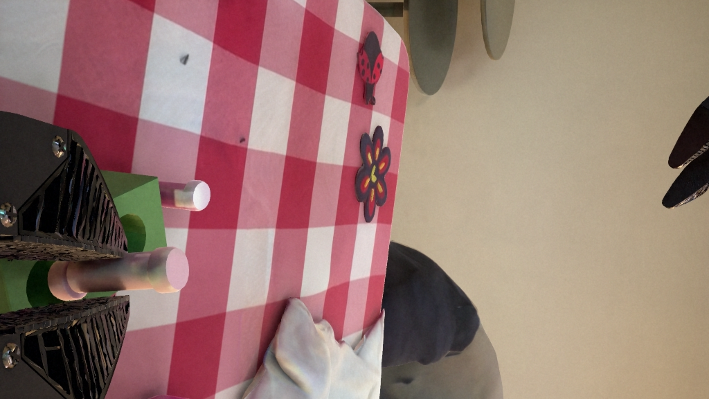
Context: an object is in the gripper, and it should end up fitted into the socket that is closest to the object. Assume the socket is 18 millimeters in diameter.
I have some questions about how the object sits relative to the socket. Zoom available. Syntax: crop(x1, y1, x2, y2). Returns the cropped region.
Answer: crop(0, 139, 260, 399)
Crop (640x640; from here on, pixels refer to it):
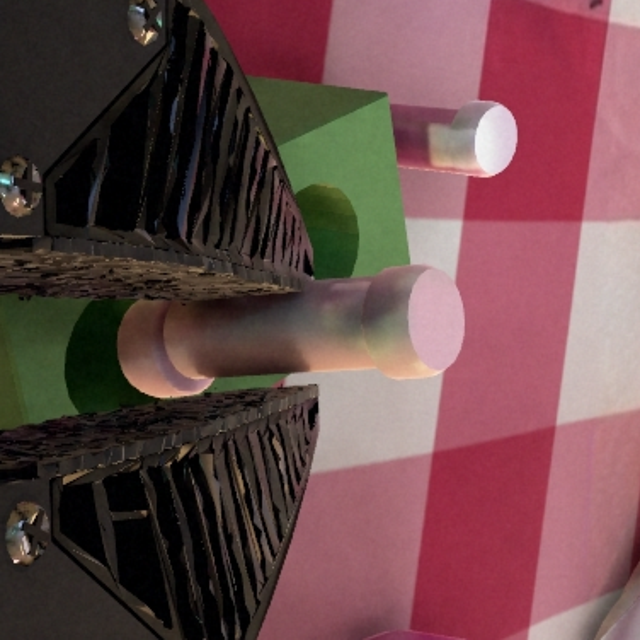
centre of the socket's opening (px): [126, 353]
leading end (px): [151, 345]
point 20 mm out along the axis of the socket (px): [257, 380]
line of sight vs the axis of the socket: 45 degrees
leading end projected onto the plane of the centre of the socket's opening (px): [129, 340]

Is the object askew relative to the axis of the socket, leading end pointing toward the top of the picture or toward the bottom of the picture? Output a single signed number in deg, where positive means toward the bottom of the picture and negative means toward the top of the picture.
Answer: 13

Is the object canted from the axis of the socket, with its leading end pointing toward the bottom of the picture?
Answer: yes
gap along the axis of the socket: 3.6 mm
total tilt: 13 degrees
